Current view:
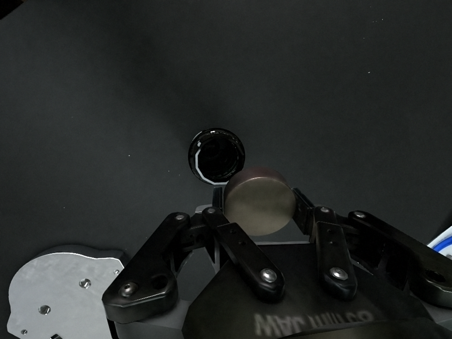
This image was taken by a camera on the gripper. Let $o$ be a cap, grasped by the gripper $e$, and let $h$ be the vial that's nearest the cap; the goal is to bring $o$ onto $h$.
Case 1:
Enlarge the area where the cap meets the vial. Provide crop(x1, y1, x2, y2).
crop(190, 110, 330, 250)
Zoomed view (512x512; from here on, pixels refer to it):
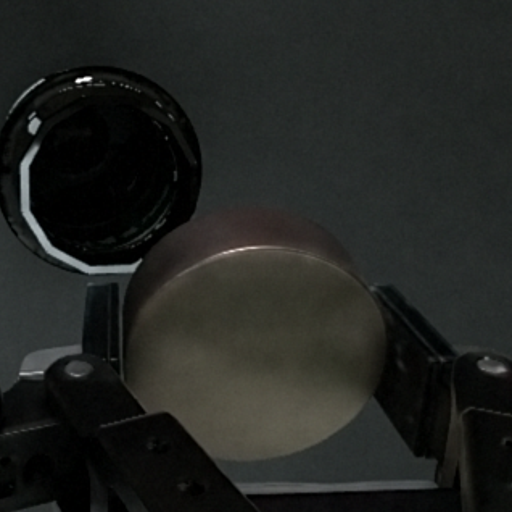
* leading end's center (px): [241, 313]
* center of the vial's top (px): [110, 187]
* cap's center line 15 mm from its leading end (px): [253, 355]
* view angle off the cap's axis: 36°

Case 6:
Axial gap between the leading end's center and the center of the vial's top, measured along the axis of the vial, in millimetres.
Can't tell exactly when looking along the axis: roughly 21 to 41 mm. A side view would help.
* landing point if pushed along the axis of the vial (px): [203, 271]
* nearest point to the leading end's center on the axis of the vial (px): [130, 211]

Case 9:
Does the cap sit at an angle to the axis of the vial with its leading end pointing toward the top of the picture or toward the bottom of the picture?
up

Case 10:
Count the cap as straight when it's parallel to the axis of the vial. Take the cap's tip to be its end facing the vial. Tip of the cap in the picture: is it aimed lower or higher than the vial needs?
higher

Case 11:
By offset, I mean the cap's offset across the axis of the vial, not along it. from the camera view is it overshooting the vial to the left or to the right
to the right

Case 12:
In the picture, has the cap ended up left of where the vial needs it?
No

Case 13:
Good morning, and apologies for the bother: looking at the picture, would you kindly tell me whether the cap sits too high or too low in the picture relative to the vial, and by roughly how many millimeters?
Too low, by 24.1 mm

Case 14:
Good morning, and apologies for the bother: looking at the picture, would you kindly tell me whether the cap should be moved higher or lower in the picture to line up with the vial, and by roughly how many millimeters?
Higher, by 24.1 mm

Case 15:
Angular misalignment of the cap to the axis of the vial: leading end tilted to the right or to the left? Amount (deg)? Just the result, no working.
right, 7°

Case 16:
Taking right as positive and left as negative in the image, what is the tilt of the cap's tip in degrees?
7°
